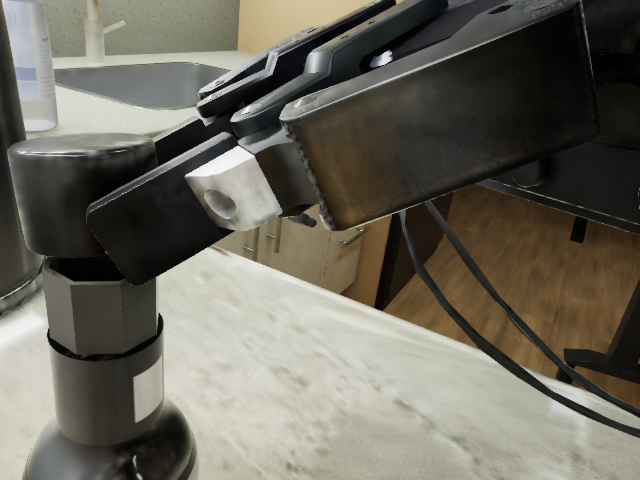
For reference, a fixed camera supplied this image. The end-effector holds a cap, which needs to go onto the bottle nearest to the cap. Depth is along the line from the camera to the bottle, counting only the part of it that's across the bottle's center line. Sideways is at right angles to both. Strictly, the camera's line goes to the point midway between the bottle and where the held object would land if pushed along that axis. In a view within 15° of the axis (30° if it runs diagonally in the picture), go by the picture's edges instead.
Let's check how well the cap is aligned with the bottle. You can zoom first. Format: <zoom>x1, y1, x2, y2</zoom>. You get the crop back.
<zoom>0, 60, 220, 280</zoom>
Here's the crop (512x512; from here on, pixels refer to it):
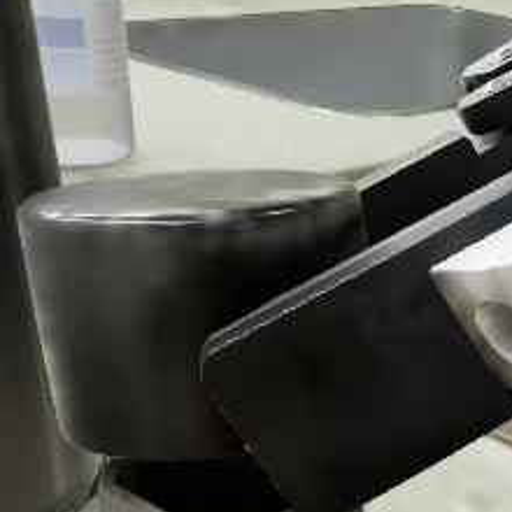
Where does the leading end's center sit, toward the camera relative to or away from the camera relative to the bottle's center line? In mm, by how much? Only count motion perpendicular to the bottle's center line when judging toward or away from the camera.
3.6 mm away
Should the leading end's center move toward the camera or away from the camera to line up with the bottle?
toward
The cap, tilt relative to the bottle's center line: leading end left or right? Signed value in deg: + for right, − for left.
+4
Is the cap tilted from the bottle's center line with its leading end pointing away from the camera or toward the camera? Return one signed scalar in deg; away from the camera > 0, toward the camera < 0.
-7
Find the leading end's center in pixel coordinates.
[231, 407]
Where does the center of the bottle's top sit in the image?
[240, 460]
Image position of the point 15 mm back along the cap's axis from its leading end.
[211, 276]
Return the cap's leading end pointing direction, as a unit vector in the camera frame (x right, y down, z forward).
[0.00, 0.94, 0.34]
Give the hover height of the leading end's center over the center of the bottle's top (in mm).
4.9
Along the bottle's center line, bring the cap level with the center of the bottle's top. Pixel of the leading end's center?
[234, 446]
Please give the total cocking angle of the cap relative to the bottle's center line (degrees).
9
